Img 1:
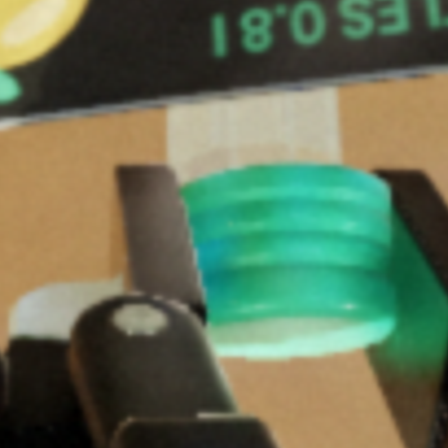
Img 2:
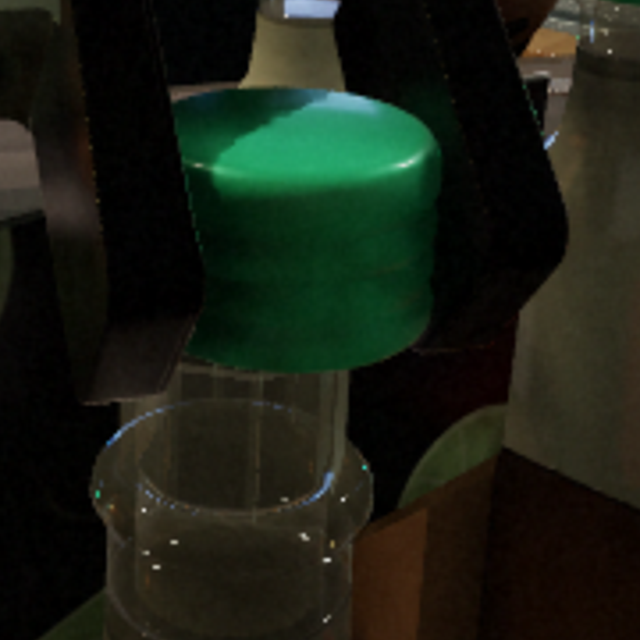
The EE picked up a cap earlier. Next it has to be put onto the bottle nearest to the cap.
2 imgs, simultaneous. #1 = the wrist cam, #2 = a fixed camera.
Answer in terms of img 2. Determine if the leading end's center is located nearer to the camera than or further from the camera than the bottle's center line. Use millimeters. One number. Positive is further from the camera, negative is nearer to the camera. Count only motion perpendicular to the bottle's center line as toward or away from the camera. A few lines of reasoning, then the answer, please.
Img 2: leading end at x=280, y=310, bottle at x=238, y=326
Img 1: leading end at x=279, y=195, bottle at x=256, y=168
Let g be the gap along the axis, d the offset away from img 2's camera, and s the offset to the right in img 2
s ≈ 3.6 mm
In img 2 it looks 1.6 mm out along the axis: 0.9 g + 0.43 d - 0.01 s = 1.6
In img 1 it looks 3.2 mm out along the axis: 0.95 g - 0.27 d + 0.15 s = 3.2
Solving: g = 2.4 mm, d = -1.3 mm
=> -1.3
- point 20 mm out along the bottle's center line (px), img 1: x=262, y=340
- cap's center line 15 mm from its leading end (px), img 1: x=285, y=322
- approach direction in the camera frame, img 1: [0.02, -0.95, 0.30]
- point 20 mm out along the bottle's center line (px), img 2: x=246, y=111
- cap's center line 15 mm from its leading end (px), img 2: x=288, y=147
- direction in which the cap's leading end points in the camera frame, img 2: [-0.03, 0.95, 0.30]
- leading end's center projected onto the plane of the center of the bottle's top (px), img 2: x=279, y=335
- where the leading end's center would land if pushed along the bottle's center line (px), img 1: x=278, y=175

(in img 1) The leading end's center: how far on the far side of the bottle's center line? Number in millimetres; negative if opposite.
3.0

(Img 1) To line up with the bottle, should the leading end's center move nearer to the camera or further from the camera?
nearer

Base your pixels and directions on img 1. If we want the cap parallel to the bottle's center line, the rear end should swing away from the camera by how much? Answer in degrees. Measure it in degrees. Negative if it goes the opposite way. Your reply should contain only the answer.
0
